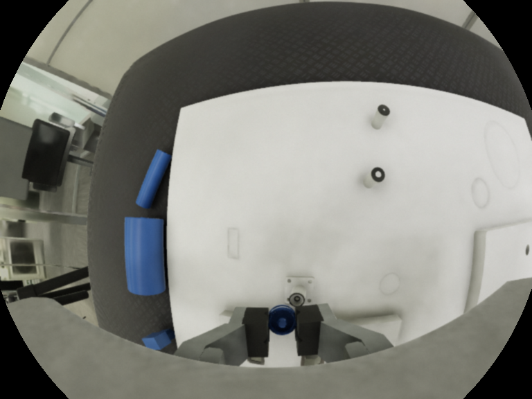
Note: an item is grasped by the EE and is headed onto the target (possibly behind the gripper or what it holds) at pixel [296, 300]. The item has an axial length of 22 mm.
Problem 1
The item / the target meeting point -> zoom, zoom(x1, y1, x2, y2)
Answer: zoom(210, 270, 310, 370)
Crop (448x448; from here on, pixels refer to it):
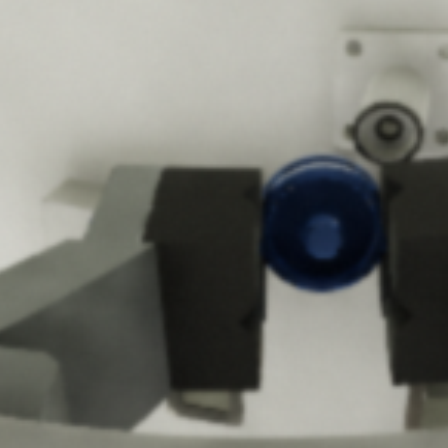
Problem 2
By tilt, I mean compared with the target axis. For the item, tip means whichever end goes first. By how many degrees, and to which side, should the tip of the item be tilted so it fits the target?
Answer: 4° to the right
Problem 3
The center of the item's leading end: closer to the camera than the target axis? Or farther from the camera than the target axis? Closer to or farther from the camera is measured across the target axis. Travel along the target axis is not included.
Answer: farther
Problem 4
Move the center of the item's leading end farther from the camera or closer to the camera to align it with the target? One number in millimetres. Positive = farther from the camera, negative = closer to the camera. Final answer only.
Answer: -10.3
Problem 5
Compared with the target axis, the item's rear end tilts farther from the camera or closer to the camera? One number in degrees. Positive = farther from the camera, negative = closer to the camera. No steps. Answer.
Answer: -23
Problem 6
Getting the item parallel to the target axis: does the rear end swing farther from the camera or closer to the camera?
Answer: farther
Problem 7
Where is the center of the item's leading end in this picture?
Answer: [320, 213]
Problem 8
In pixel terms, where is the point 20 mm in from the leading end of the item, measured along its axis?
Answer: [323, 237]
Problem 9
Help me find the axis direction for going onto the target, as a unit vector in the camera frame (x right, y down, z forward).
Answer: [0.25, 0.12, 0.96]
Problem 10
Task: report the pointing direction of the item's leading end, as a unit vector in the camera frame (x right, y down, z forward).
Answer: [0.06, 0.47, 0.88]
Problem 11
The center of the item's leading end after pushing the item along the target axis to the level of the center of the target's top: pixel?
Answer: [327, 196]
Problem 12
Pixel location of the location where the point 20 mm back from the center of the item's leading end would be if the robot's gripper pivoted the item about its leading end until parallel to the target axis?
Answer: [282, 302]
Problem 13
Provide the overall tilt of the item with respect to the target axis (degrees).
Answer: 23°
